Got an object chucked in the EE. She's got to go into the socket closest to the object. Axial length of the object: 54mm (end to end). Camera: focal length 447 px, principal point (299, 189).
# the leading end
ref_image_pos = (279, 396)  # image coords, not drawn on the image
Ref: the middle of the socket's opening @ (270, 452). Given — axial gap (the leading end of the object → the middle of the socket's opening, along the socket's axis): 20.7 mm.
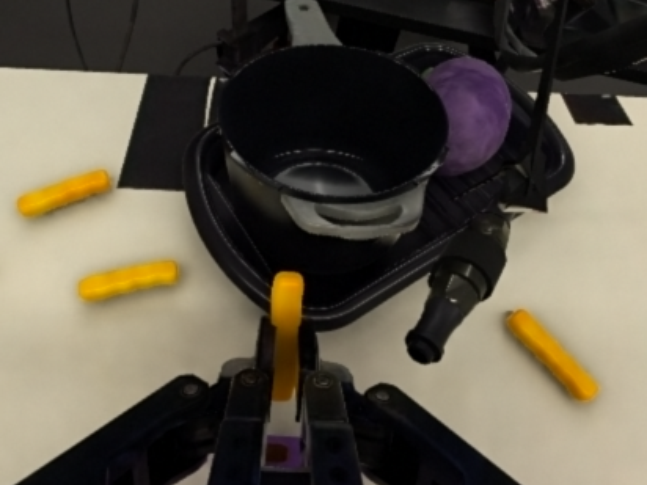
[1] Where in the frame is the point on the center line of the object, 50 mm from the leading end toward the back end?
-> (288, 283)
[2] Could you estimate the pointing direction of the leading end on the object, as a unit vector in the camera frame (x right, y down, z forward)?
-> [-0.08, 0.98, 0.16]
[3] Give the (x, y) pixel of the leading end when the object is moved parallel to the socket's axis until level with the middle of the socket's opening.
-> (275, 446)
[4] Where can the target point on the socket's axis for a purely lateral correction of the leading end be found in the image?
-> (274, 400)
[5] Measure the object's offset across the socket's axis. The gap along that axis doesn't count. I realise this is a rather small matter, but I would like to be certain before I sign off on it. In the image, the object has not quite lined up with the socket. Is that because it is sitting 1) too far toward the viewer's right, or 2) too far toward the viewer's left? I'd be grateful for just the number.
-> 1
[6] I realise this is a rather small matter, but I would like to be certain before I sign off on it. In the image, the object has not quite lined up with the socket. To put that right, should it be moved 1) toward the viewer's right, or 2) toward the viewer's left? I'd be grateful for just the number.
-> 2
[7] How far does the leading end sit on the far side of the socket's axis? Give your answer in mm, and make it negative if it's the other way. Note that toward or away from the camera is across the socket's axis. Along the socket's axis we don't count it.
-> 4.7
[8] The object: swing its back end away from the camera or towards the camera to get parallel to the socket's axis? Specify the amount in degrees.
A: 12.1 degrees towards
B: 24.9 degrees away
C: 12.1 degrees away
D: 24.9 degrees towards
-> C
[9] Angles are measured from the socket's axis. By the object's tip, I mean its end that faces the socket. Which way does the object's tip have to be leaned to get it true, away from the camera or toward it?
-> Toward
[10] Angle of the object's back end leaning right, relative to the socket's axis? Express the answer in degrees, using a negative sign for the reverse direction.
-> -0.1
